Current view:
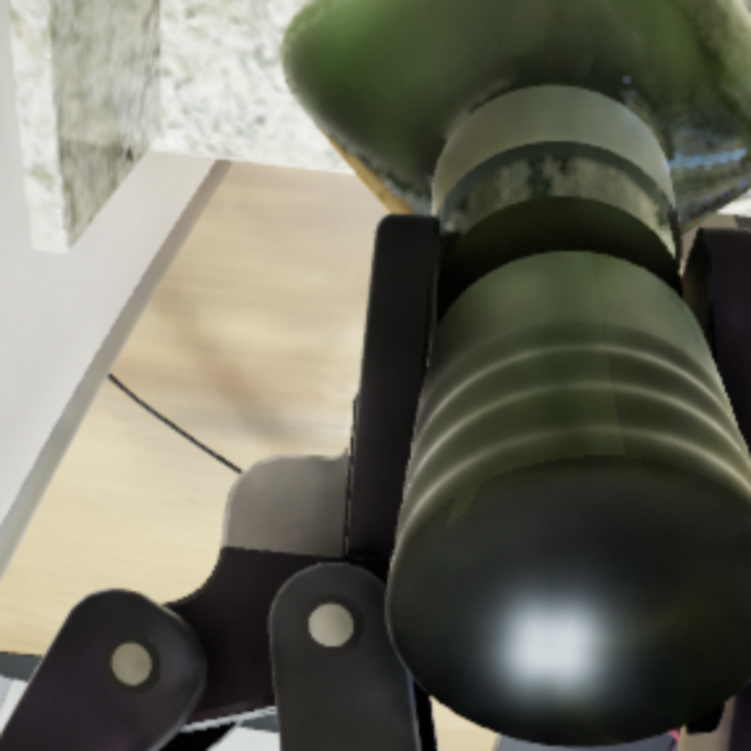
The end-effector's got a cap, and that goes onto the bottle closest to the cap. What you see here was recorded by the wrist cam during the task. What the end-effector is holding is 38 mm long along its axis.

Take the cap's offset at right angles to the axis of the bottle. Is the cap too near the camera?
No
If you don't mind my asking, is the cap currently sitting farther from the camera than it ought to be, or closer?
farther
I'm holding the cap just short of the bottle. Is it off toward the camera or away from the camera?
It's off away from the camera.
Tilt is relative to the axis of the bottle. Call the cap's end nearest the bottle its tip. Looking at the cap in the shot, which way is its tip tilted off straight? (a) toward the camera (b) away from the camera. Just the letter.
b
